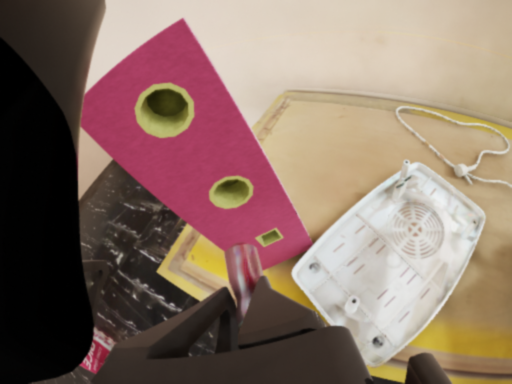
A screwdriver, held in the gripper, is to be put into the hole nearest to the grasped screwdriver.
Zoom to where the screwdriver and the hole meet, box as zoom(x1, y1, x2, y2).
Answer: zoom(150, 150, 340, 340)
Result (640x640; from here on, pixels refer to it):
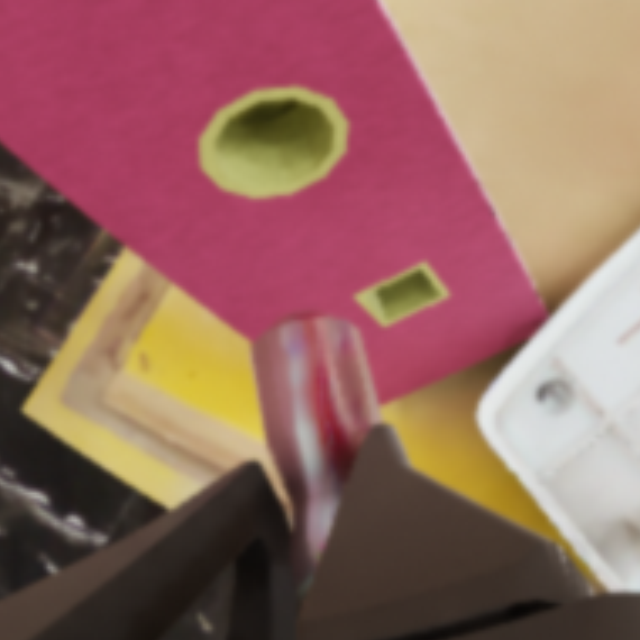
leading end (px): x=300, y=325
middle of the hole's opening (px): x=274, y=145
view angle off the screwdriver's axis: 63.6°
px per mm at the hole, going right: 4.8
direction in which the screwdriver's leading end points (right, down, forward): [-0.22, -0.75, 0.62]
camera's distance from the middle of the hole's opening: 16.4 cm
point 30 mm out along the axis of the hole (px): x=304, y=258
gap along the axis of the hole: 37.6 mm
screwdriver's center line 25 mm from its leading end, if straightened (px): x=331, y=444
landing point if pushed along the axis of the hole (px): x=264, y=181
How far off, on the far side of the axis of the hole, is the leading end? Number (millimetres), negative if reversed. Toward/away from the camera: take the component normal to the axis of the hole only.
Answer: 10.0
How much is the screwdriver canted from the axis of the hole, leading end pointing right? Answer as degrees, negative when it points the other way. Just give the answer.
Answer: 2.1
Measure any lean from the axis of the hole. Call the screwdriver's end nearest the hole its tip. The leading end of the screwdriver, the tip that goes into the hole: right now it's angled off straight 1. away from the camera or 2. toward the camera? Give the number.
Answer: 2
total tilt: 5.3°
